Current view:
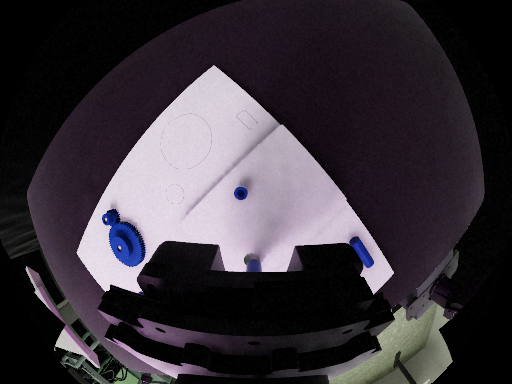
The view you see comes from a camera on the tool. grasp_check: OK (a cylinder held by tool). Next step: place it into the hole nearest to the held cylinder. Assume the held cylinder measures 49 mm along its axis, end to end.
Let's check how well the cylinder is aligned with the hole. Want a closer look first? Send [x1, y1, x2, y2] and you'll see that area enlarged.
[210, 210, 310, 310]
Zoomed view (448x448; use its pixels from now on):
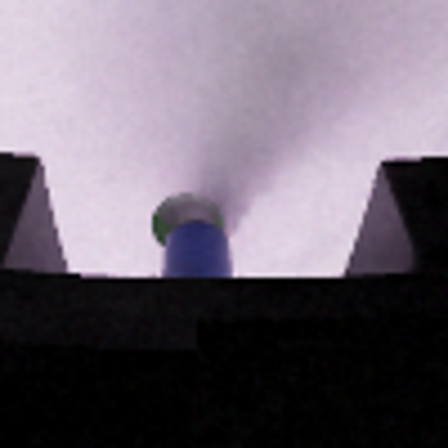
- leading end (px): [197, 249]
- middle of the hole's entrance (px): [187, 225]
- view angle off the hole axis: 27.1°
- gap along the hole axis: 0.64 cm
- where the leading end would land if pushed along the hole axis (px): [197, 236]
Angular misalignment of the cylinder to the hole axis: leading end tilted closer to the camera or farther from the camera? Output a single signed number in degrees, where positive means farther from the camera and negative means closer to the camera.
-0.5
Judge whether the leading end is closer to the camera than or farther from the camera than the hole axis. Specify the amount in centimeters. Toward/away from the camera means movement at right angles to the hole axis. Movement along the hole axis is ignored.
farther, 0.29 cm
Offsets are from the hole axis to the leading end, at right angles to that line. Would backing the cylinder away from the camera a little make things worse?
Yes
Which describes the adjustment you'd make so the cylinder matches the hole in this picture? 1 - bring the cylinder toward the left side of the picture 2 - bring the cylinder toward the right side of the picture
1
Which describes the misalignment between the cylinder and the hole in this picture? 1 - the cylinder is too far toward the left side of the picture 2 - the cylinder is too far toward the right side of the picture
2
